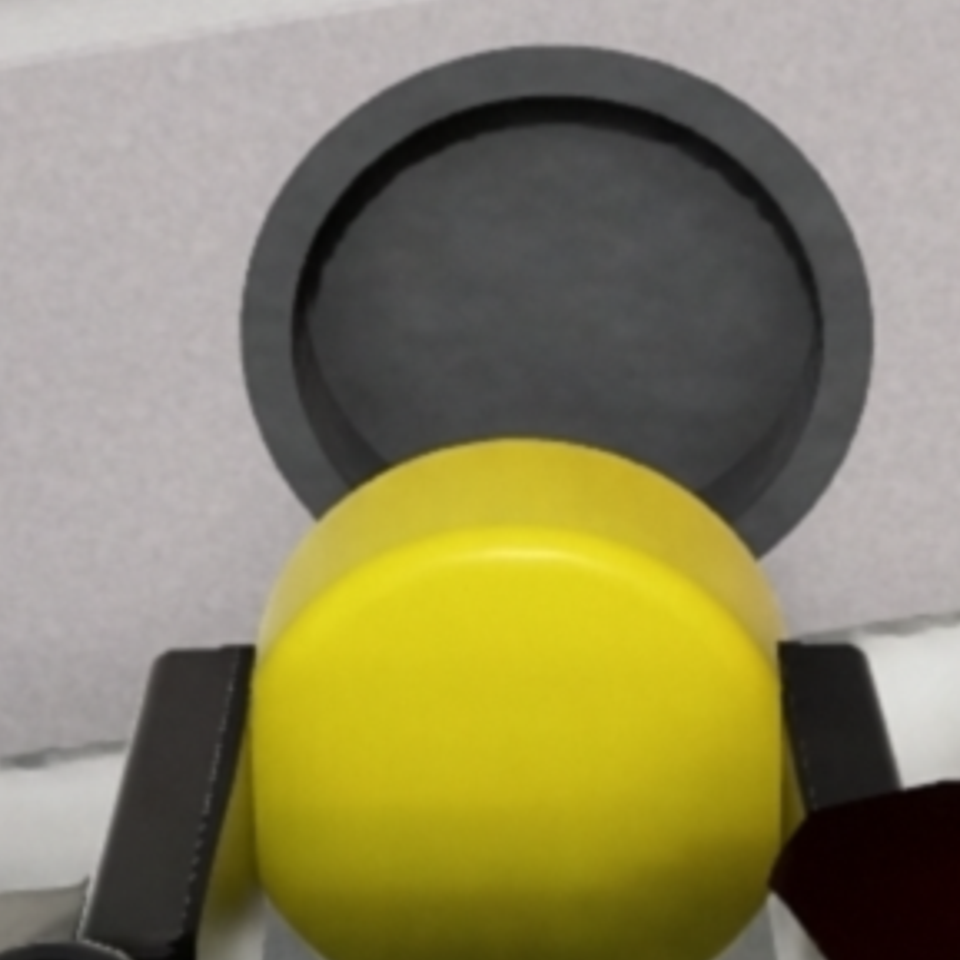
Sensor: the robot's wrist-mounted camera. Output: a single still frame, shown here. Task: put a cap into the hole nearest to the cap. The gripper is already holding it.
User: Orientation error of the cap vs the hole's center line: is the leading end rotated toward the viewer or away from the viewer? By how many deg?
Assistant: away, 4°
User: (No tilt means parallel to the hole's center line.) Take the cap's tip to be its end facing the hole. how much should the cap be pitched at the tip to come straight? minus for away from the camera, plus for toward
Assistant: +4°
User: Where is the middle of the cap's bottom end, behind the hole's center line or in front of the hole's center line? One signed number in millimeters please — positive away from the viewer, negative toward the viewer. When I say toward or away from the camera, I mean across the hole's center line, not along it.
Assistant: 14.1
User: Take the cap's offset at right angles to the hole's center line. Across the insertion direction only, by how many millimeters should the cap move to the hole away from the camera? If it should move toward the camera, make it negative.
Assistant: -14.1 mm
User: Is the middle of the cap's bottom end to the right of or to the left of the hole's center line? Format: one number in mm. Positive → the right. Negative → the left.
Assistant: -0.6
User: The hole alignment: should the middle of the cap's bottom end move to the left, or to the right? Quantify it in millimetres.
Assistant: right, 0.6 mm
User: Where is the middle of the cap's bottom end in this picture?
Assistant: [524, 686]
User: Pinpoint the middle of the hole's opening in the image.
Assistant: [558, 347]
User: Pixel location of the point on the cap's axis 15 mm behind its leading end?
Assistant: [513, 787]
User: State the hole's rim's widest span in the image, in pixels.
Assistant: 532 px
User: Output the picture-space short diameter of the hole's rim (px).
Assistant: 483 px
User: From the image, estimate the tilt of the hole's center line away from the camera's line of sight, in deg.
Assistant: 24°
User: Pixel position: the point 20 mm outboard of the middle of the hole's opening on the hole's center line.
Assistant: [550, 454]
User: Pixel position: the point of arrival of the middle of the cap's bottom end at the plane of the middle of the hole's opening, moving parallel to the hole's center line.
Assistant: [539, 499]
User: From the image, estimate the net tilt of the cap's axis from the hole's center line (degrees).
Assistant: 4°
